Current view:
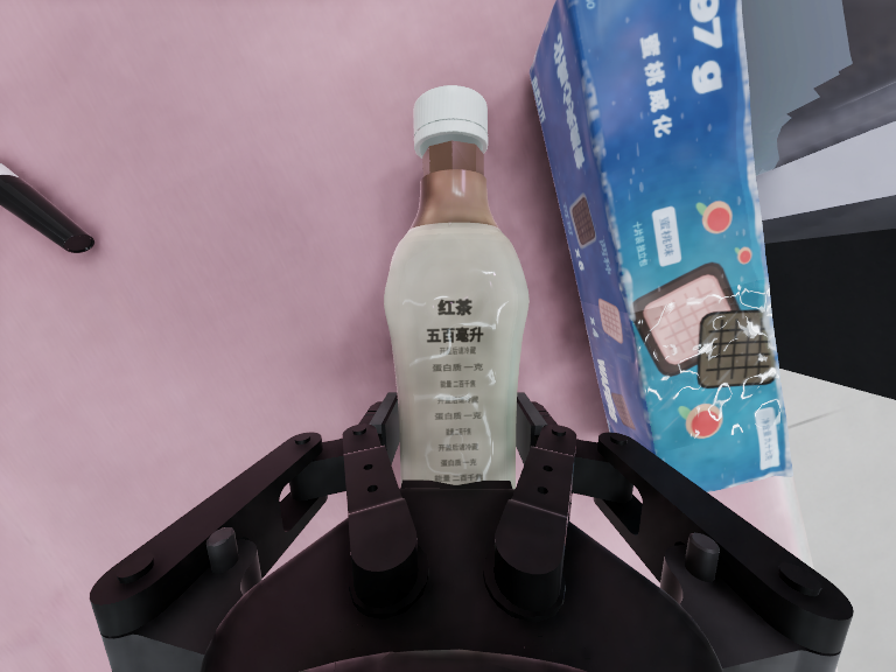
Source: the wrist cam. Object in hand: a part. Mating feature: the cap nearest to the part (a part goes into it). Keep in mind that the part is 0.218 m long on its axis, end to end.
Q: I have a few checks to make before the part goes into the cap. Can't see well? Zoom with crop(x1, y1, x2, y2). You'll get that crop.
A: crop(330, 90, 600, 360)
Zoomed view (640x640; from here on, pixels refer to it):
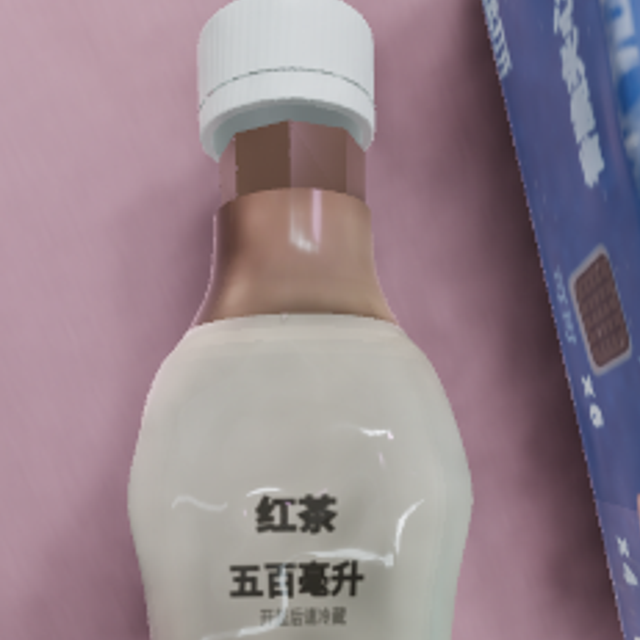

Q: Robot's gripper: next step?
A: Shift the part 2 mm to the far side. Then slide it straight in.

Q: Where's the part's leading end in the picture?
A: (291,155)

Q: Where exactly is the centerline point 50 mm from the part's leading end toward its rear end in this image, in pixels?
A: (295,441)

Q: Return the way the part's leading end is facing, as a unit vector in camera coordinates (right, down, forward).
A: [-0.01, -0.99, -0.16]

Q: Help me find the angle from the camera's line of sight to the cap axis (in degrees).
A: 67.6°

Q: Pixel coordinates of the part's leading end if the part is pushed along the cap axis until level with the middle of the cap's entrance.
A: (291,136)
